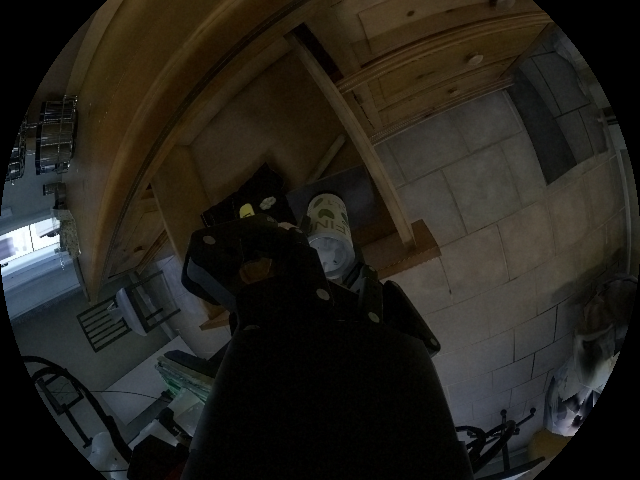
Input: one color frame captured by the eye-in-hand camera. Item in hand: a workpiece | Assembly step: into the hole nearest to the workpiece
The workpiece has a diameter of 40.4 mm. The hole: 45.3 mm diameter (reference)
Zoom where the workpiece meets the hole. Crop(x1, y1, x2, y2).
crop(260, 150, 370, 260)
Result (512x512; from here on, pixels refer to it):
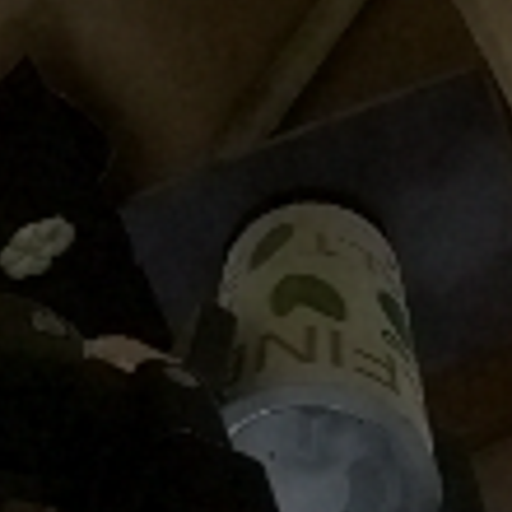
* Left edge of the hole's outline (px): [219, 277]
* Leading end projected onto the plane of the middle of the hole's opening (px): [308, 265]
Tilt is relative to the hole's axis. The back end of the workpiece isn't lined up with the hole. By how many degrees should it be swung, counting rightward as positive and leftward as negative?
+3°
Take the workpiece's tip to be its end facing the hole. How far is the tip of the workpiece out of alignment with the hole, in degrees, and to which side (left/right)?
3 degrees, right
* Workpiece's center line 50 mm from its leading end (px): [310, 380]
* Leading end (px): [311, 283]
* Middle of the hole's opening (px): [309, 276]
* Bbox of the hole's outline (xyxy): [219, 188, 399, 362]
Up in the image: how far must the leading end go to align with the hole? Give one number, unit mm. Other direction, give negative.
-3
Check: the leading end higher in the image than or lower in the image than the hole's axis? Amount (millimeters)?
Higher, 3 mm
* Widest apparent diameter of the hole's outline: 181 px
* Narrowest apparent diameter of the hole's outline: 175 px
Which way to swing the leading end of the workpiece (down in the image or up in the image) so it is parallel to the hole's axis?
Down
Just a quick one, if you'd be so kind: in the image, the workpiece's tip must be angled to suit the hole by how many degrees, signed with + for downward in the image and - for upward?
+8°
